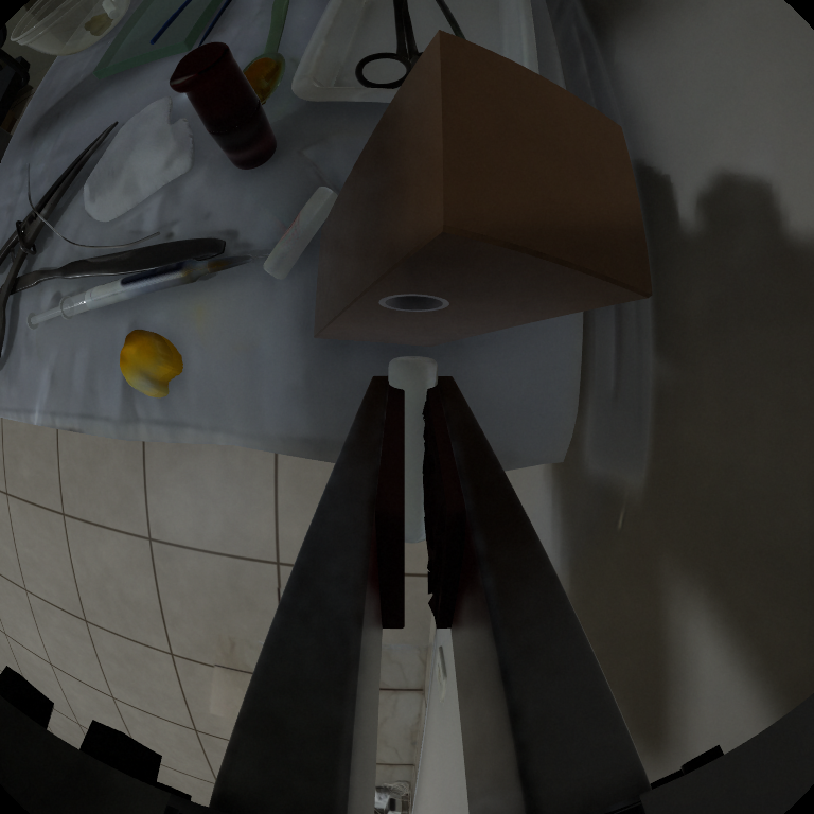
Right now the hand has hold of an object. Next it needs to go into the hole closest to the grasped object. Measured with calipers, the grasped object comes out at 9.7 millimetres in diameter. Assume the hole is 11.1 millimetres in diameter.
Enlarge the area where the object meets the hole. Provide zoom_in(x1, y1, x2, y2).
zoom_in(270, 240, 570, 540)
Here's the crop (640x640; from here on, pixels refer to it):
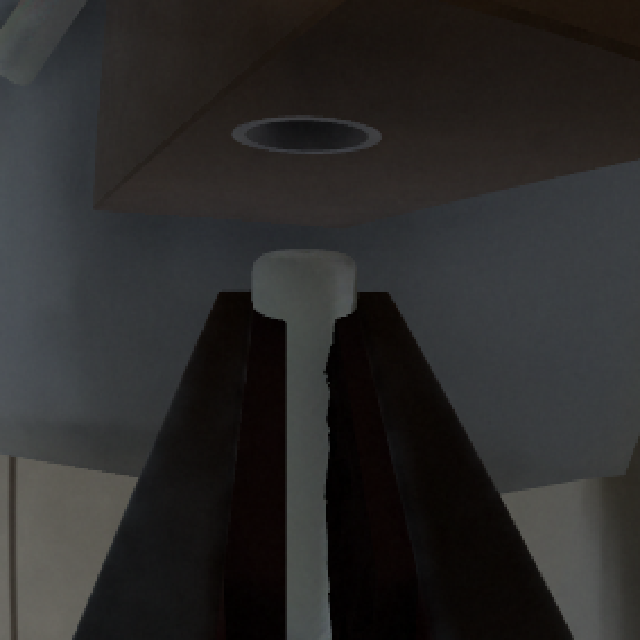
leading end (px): (305, 252)
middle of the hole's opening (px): (306, 136)
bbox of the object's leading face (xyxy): [252, 247, 357, 258]
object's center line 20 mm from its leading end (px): (303, 458)
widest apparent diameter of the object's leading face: 105 px
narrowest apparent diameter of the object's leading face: 11 px
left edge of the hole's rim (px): (245, 135)
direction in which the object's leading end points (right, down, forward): [0.00, -0.97, -0.23]
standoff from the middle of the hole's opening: 10 mm
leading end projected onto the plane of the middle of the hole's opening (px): (307, 142)

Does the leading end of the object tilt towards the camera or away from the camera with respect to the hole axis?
towards

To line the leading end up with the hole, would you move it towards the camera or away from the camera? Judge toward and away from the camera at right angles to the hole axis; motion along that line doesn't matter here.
towards
